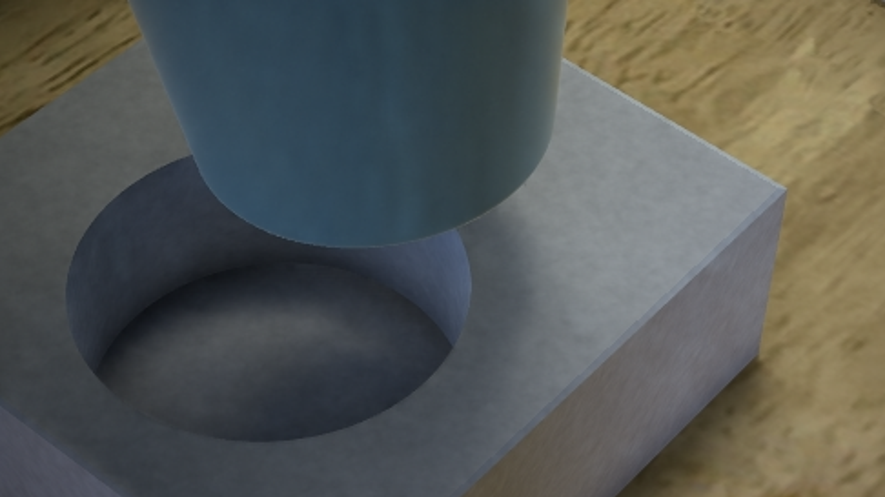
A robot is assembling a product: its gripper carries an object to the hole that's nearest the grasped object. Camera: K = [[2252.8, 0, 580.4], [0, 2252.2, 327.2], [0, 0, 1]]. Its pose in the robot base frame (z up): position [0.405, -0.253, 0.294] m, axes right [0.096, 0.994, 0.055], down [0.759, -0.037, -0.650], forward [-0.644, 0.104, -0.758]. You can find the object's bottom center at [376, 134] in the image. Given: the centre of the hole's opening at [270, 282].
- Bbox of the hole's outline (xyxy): [65, 141, 469, 441]
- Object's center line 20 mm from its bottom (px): [360, 25]
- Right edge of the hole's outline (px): [470, 274]
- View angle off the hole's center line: 42 deg
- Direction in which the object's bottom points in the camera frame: [0.05, 0.71, 0.70]
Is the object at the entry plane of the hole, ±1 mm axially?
No
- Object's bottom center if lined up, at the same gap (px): [261, 174]
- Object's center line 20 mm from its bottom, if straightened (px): [374, 32]
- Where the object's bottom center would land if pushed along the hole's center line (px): [378, 243]
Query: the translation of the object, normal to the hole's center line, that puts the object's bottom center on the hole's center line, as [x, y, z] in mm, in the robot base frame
[7.5, -16.8, 0.0]
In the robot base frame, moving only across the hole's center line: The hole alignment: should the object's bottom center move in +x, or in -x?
+x
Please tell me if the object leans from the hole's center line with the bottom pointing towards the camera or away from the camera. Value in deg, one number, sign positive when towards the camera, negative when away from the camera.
5
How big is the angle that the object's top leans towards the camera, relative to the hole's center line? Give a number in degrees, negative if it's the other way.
-5
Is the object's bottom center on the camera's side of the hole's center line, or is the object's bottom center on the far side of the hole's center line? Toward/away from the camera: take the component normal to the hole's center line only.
Far side
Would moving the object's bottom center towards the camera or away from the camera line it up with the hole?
Towards
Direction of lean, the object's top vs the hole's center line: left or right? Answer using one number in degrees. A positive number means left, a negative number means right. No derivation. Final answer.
5
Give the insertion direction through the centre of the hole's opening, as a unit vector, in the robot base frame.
[0.00, 0.00, -1.00]
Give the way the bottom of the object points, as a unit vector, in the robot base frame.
[0.09, 0.09, -0.99]
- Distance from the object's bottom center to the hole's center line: 18 mm
